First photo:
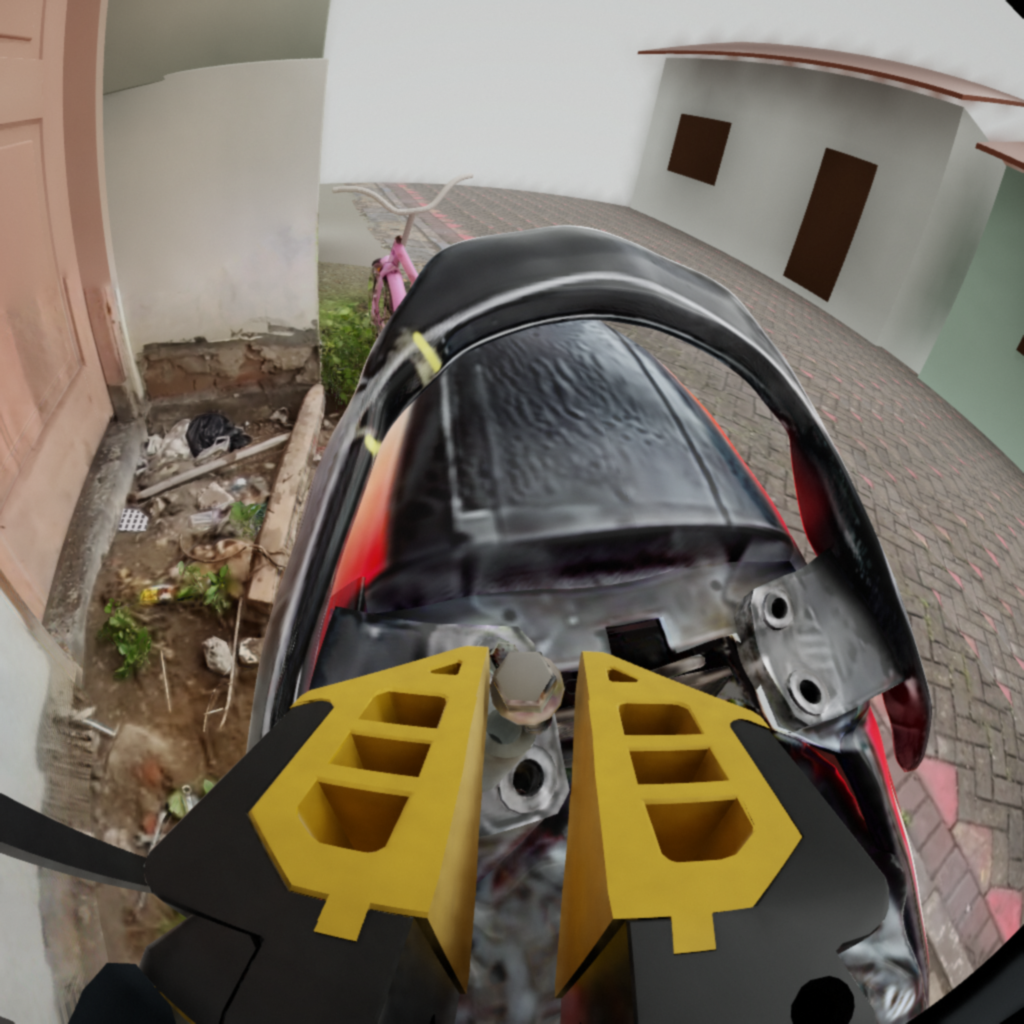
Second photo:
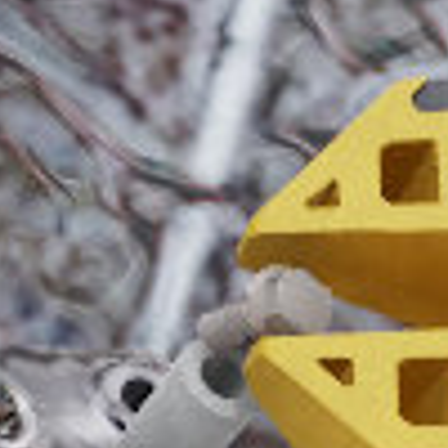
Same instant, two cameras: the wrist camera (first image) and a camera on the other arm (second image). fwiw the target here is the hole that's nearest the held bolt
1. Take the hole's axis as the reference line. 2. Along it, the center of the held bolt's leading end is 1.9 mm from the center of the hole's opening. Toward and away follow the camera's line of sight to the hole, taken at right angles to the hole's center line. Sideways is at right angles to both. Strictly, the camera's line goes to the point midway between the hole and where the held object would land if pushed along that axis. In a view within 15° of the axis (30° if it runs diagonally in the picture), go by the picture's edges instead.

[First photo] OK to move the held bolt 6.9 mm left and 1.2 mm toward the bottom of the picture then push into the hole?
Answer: No. Swing the held bolt's back end 21° right and 6° toward the top of the picture, pivoting on its lower end. Then make that move, and push it straight in.

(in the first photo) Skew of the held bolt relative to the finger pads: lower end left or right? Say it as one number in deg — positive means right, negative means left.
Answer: 6

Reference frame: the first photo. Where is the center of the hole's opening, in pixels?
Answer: (503, 726)

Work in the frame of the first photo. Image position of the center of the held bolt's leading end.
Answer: (536, 720)

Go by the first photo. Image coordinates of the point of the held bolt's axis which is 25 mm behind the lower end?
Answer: (526, 683)

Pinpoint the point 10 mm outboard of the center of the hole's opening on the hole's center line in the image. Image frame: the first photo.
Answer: (515, 708)

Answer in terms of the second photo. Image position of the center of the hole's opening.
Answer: (222, 377)

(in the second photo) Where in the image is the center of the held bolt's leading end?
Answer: (212, 333)

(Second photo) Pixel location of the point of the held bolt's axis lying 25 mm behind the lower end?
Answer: (297, 303)

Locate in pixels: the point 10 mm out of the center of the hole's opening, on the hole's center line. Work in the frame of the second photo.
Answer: (247, 344)

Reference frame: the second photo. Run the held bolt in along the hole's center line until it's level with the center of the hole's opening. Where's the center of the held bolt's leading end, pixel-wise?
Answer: (207, 339)

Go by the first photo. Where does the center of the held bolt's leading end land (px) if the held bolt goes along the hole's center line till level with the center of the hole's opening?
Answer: (534, 723)

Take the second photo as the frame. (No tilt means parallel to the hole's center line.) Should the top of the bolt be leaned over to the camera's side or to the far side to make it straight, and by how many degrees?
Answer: To the far side, 12 degrees.
